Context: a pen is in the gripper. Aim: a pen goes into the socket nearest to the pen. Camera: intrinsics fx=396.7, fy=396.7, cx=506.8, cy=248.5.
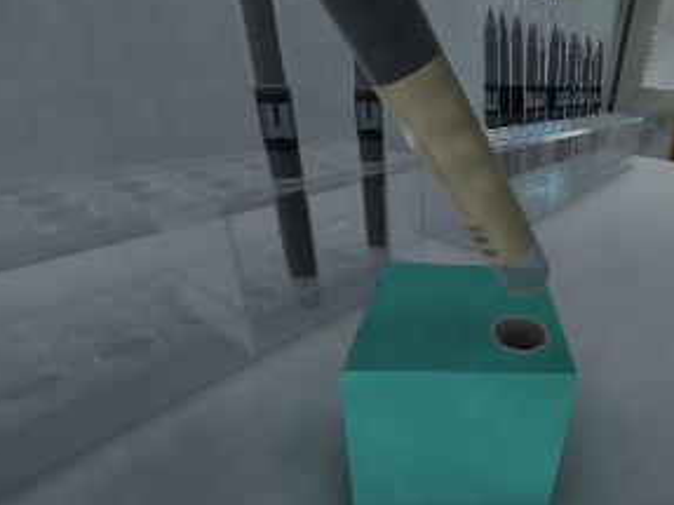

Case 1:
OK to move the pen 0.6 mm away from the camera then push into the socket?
No. That move goes the wrong way. Tilt the pen's top 25° right and 23° away from the camera, pivoting on its bottom. Move the pen 0.6 mm toward the camera. Then push it straight in.
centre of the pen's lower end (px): (529, 280)
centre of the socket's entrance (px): (520, 332)
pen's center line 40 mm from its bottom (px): (422, 90)
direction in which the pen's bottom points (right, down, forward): [0.38, 0.66, 0.65]
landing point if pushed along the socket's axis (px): (522, 331)
